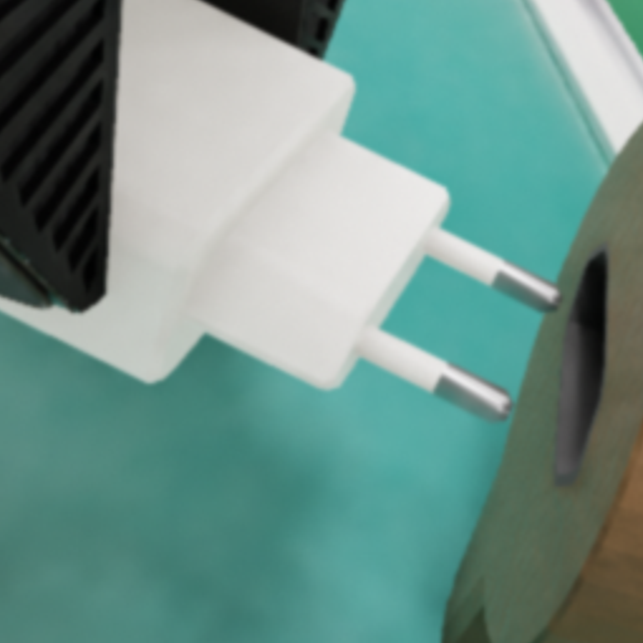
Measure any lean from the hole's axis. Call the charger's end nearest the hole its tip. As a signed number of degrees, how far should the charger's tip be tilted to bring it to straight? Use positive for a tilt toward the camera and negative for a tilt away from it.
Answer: -10°
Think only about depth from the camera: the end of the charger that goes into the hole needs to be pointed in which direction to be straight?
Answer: Away from the camera
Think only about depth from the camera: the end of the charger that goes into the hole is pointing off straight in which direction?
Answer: Toward the camera
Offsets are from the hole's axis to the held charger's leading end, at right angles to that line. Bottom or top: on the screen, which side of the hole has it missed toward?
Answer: bottom
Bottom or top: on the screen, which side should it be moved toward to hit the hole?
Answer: top
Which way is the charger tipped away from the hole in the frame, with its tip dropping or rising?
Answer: dropping
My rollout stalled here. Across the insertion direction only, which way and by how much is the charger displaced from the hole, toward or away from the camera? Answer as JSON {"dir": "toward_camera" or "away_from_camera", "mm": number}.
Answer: {"dir": "away_from_camera", "mm": 2}
